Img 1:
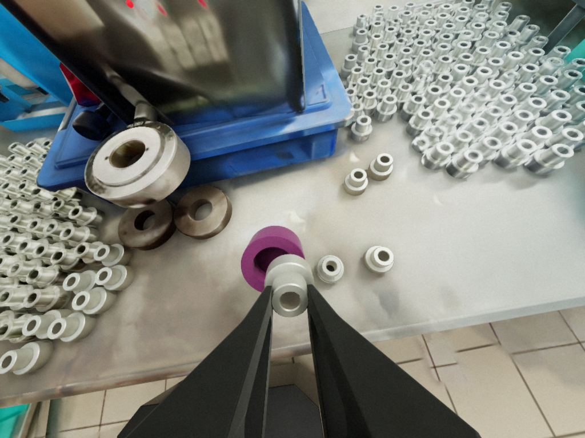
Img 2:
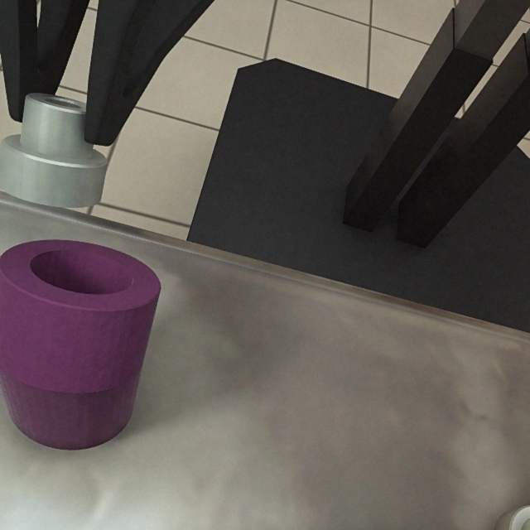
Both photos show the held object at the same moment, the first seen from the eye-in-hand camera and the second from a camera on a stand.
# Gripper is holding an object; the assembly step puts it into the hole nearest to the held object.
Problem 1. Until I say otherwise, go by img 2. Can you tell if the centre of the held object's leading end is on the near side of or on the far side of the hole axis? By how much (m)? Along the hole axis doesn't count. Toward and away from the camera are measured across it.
Near side, 0.001 m
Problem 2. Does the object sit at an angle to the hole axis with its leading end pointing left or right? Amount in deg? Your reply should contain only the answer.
Right, 1 degree
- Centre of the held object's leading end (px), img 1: (289, 275)
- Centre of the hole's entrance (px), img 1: (273, 266)
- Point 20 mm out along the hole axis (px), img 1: (271, 280)
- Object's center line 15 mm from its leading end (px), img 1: (289, 288)
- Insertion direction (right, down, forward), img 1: [-0.03, -0.22, 0.97]
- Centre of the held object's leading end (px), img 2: (50, 189)
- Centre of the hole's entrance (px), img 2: (83, 270)
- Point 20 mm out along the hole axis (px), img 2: (94, 212)
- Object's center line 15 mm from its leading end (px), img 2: (57, 140)
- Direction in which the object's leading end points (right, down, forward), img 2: [-0.26, 0.90, 0.34]
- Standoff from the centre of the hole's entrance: 0.025 m
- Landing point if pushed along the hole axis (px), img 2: (38, 265)
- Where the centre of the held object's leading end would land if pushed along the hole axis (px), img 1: (288, 258)
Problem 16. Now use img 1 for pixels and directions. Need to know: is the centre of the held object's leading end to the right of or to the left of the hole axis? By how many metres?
Right, 0.012 m
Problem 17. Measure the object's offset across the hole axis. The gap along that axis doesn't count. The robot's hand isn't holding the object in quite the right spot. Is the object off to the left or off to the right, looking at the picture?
It's off to the right.
